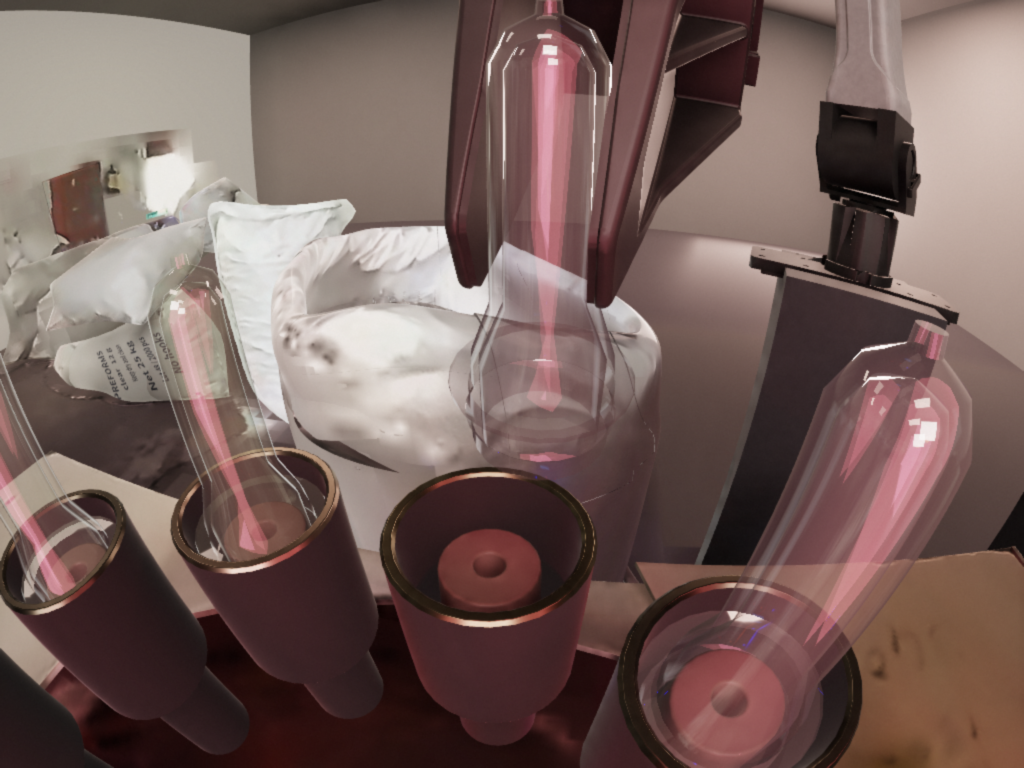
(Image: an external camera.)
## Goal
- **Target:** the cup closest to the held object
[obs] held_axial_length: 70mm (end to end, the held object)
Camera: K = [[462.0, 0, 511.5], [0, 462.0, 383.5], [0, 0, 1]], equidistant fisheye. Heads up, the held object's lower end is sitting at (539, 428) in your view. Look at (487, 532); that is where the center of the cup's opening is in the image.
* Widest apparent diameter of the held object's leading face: 134 px
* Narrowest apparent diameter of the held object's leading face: 95 px
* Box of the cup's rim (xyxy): [393, 473, 583, 610]
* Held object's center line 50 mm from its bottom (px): (549, 148)
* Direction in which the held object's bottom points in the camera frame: [0.01, 0.77, 0.63]
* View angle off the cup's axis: 44°
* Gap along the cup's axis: 1.27 cm
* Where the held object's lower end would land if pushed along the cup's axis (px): (537, 480)
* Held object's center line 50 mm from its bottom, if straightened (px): (548, 144)
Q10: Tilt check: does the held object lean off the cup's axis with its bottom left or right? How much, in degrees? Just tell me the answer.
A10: Right, 1°
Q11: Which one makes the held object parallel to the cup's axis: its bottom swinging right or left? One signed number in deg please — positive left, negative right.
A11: 1
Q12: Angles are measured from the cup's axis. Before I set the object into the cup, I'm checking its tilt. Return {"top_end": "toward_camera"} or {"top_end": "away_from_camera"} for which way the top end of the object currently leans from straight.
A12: {"top_end": "toward_camera"}
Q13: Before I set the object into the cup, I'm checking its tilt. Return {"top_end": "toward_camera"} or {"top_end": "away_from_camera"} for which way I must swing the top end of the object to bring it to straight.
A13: {"top_end": "away_from_camera"}
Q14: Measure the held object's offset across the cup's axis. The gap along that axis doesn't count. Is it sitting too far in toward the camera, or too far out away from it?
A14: Too far out away from it
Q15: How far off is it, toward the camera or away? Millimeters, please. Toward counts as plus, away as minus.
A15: -14.7 mm
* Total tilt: 11°
